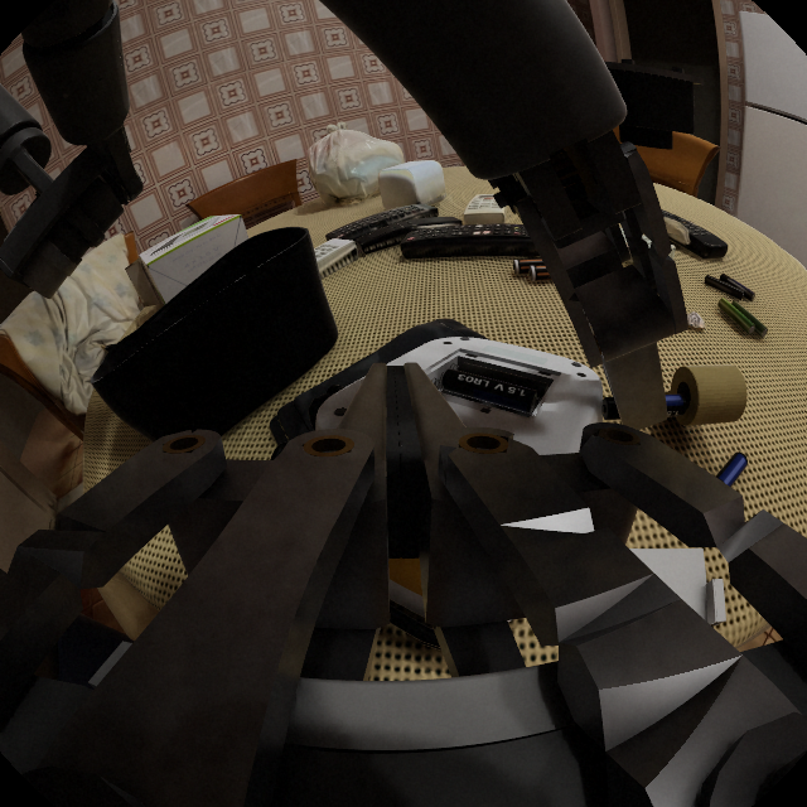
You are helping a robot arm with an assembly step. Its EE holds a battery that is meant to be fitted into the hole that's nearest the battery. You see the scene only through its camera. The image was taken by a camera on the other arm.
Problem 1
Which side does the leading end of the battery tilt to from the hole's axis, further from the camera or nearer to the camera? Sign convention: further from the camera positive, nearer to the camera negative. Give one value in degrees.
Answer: 1
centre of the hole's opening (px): [683, 396]
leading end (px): [681, 404]
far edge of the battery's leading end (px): [676, 405]
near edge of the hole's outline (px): [690, 395]
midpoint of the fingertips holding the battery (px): [638, 403]
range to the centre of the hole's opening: 19.8 cm
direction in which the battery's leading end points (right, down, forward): [0.98, -0.04, -0.21]
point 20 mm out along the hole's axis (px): [650, 397]
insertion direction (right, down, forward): [0.98, -0.05, -0.22]
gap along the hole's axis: 2.1 mm
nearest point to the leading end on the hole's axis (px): [680, 396]
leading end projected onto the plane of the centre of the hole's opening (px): [685, 404]
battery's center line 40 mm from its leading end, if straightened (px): [610, 409]
